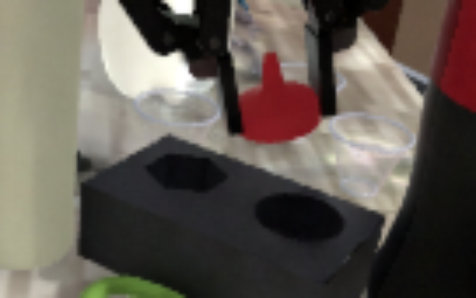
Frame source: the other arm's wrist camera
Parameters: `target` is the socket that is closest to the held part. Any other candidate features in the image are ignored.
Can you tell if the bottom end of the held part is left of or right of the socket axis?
Left
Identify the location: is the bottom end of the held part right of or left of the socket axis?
Left
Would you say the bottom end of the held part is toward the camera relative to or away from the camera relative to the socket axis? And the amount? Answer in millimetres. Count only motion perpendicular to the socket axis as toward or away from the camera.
Hard to tell from this view: probably between 6 mm away and 20 mm away. I'd look again from closer, or from another side.
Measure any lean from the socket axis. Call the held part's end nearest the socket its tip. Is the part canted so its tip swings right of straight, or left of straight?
Right
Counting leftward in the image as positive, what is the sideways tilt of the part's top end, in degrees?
15°
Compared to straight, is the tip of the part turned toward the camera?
No
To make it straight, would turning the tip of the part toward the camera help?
Yes
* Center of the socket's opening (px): (299, 216)
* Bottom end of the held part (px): (277, 122)
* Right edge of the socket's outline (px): (345, 224)
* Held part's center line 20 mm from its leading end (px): (273, 82)
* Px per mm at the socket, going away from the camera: 1.0
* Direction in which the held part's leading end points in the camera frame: [0.15, 0.85, 0.50]
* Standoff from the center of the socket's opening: 42 mm
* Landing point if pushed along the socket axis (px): (264, 201)
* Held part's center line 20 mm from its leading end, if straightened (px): (284, 81)
